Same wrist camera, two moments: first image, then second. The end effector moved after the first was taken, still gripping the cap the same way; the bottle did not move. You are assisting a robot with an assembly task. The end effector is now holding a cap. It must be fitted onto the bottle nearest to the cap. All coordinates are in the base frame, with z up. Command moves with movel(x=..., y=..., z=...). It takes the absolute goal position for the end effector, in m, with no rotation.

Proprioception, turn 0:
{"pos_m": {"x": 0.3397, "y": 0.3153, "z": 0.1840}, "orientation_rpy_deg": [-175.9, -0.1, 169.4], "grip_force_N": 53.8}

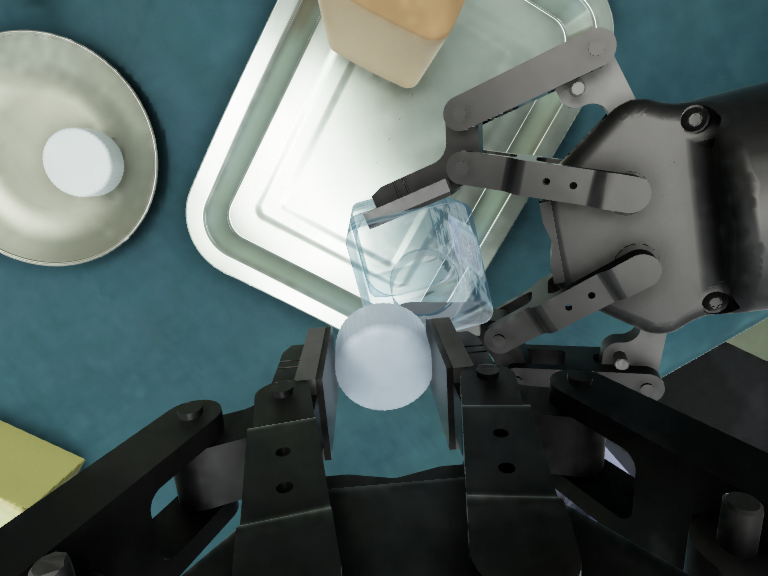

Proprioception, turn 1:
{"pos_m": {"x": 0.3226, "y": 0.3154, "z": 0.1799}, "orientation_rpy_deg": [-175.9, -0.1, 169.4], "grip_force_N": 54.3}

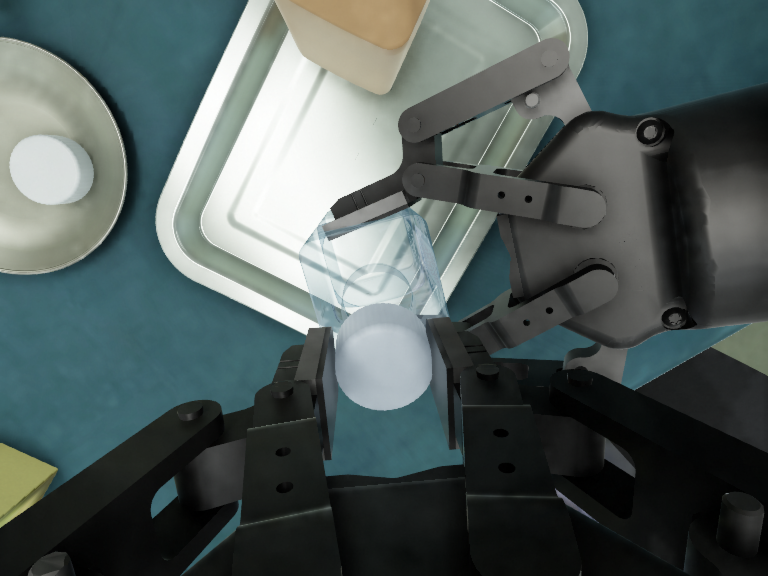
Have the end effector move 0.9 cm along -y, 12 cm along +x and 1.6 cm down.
movel(x=0.4426, y=0.3064, z=0.1639)
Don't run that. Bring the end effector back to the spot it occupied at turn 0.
movel(x=0.3397, y=0.3153, z=0.1840)
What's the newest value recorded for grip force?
54.3 N
